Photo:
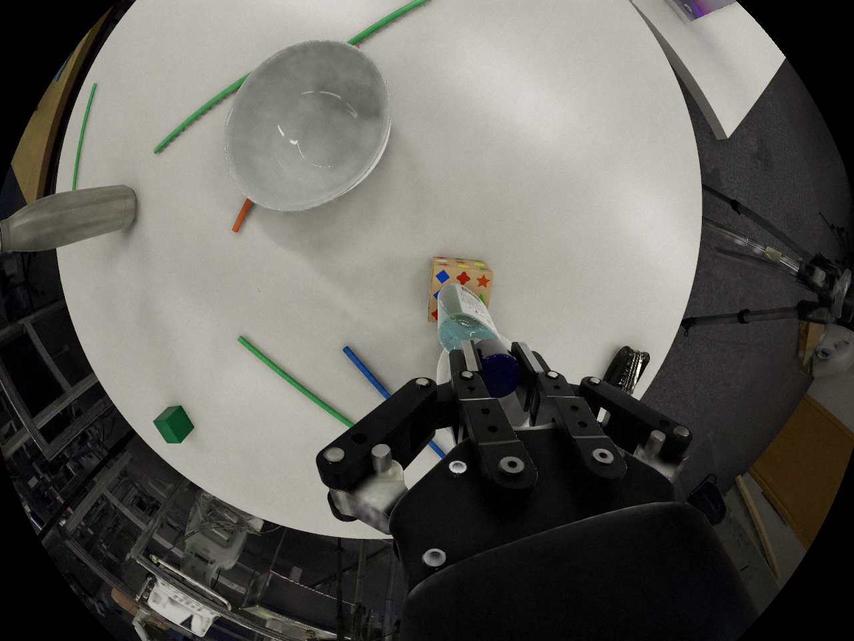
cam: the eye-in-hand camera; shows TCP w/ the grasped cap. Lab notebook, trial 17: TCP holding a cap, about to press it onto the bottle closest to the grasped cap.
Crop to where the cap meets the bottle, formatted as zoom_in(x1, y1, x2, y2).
zoom_in(450, 300, 560, 410)
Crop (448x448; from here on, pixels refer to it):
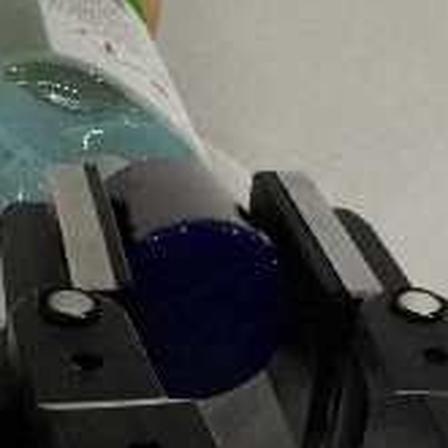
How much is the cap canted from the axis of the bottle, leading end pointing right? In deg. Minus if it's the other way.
-3
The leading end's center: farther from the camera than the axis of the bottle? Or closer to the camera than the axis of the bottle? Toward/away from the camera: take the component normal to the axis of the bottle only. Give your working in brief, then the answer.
Leading end at (159,237), bottle at (97,199)
Gap along the axis ≈ 19.1 mm
Pushed straight on, it lands at (140,179)
Its miss has a component of 6.2 px closer to the camera
Scale that way ≈ 5.79 px/mm
Offset = 6.2 / 5.79 = 1.1 mm
Final answer: Closer
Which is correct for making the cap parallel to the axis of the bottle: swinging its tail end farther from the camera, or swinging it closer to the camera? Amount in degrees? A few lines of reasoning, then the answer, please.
If it were straight, the cap would be seen about 29° from end-on
It's seen about 24° from end-on
Its tail end leans 29 - 24 = 5° closer to the camera, so its leading end points farther from the camera
Final answer: Farther, 5 degrees
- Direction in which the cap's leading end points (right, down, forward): [0.01, -0.24, 0.97]
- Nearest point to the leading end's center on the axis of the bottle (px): (112,258)
